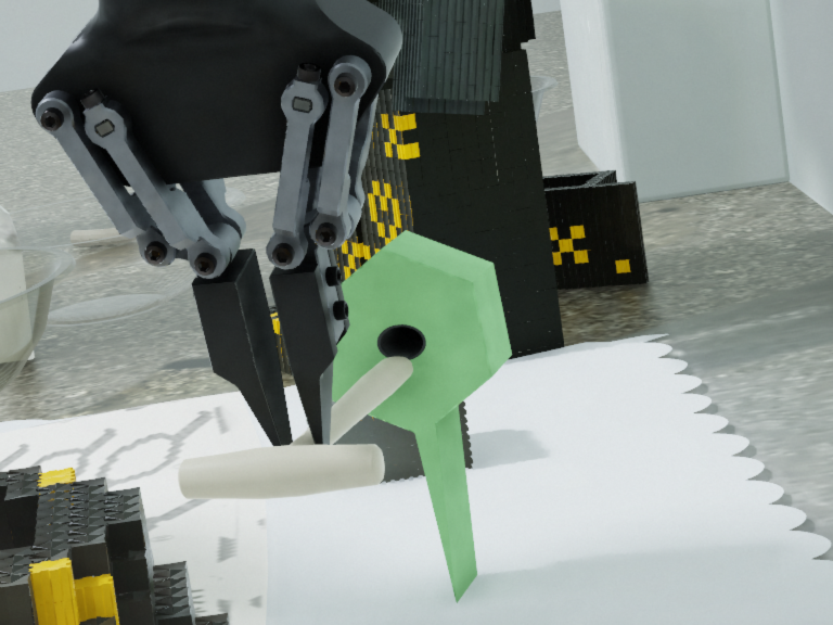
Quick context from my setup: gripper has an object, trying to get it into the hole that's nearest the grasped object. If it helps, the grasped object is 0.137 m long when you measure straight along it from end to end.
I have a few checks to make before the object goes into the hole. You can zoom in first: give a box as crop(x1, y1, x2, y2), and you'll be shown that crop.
crop(360, 300, 470, 410)
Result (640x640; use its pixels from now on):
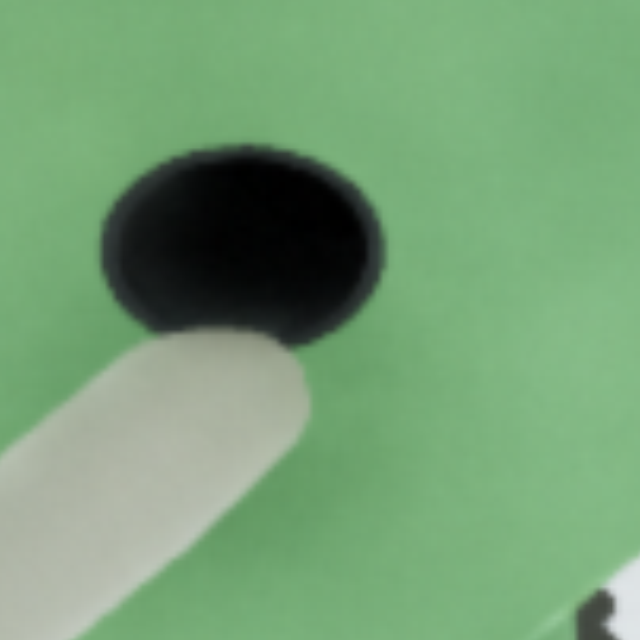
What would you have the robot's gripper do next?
Shift the object 0.0008 m to the left and 0.0056 m toward the top of the picture. Then guide it straight in.
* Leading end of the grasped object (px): [229, 381]
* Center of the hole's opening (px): [242, 250]
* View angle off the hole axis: 19°
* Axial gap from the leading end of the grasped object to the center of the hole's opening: 0.0061 m
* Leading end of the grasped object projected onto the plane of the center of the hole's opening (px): [257, 354]
